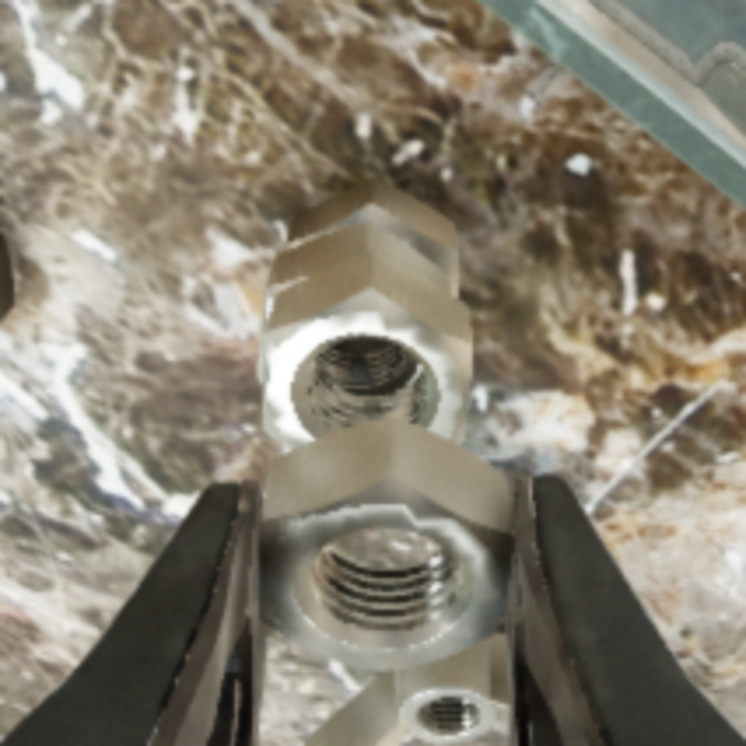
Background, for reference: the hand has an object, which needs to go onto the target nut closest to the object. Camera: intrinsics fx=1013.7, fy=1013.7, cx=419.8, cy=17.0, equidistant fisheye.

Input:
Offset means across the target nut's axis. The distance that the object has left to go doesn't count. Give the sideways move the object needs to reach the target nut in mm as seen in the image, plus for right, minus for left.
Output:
-3 mm
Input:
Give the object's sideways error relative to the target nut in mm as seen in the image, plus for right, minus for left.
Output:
+3 mm
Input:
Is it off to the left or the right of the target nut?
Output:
right
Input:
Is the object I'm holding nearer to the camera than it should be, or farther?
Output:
It's farther than it should be.
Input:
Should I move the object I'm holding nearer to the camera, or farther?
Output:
I should move it nearer.
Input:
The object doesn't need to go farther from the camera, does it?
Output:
No, it doesn't.
